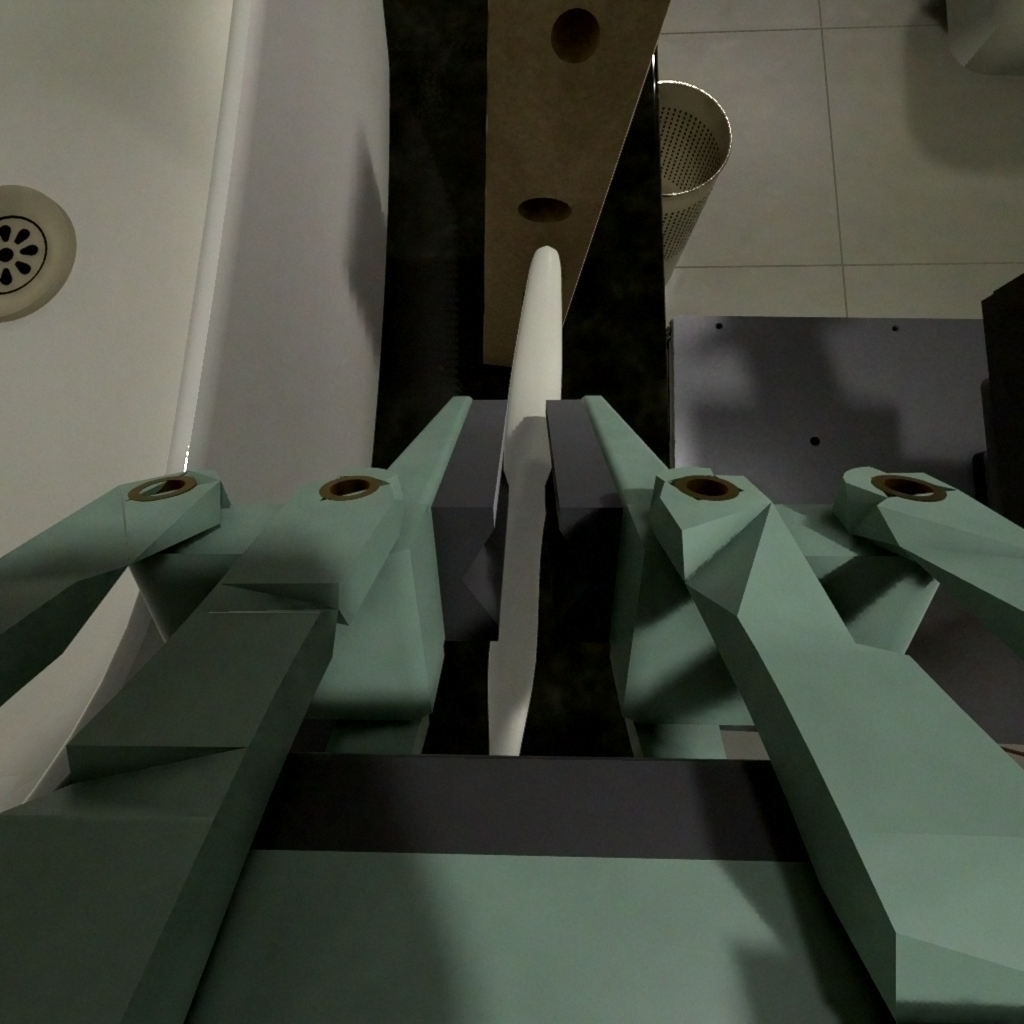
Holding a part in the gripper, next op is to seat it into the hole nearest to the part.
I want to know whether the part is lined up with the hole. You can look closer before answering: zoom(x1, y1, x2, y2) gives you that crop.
zoom(400, 80, 680, 360)
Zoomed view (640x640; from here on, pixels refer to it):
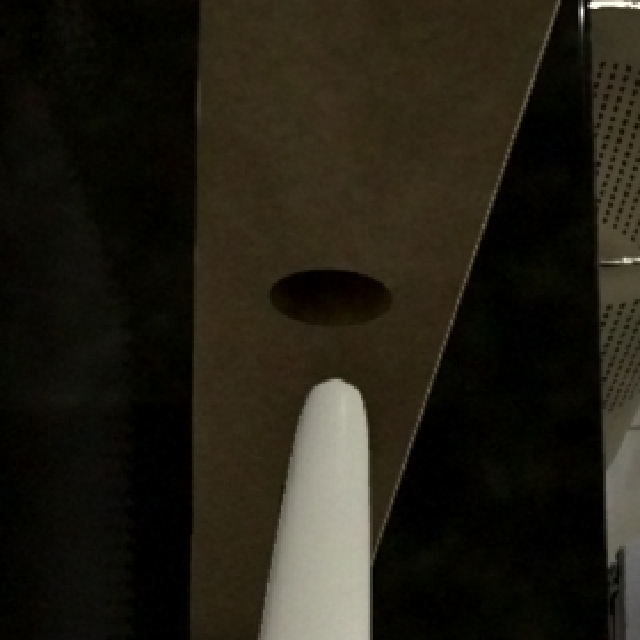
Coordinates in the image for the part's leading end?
(336, 382)
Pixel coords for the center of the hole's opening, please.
(330, 298)
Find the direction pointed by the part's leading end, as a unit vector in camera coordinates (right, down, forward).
[0.09, -0.98, 0.20]
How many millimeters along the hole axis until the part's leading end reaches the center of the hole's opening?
11.6 mm
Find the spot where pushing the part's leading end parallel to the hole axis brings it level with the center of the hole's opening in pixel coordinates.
(344, 288)
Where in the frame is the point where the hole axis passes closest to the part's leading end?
(322, 391)
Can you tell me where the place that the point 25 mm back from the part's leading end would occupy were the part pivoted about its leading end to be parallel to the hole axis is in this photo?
(318, 593)
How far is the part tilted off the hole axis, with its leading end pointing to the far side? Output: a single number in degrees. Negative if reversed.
+4
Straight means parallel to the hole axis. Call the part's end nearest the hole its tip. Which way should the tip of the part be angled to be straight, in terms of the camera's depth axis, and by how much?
Toward the camera, 4°
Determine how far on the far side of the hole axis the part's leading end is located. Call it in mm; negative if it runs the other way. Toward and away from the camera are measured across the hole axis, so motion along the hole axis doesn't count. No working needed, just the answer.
-1.6
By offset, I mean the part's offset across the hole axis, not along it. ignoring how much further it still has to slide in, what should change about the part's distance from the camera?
make it farther
